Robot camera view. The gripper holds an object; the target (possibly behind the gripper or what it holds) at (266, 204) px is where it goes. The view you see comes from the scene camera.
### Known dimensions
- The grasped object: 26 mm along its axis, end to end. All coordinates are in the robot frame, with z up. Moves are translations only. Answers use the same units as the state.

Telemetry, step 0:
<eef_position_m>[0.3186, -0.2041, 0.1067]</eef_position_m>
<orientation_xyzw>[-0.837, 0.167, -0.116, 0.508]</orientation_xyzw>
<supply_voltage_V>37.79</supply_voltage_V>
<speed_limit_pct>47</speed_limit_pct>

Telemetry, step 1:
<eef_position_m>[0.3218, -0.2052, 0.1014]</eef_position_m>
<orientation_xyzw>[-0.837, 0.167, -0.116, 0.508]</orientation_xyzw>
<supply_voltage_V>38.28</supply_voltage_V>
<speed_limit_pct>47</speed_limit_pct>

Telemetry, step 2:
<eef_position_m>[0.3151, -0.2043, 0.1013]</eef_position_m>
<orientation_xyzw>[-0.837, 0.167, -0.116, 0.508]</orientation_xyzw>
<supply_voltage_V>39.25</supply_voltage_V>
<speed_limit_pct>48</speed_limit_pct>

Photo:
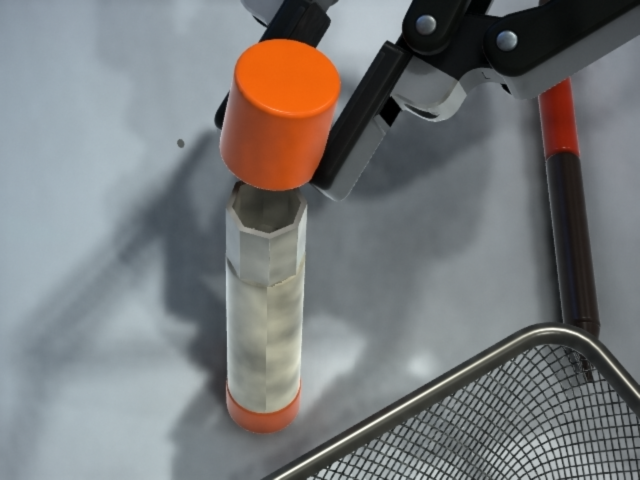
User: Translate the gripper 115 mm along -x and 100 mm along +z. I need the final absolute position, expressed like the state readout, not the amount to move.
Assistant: [0.2001, -0.2043, 0.2013]
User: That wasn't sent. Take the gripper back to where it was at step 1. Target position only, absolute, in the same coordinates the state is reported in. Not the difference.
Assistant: [0.3218, -0.2052, 0.1014]
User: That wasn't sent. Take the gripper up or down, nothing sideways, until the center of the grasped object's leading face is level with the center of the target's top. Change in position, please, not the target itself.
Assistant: [0.0000, 0.0000, -0.0084]
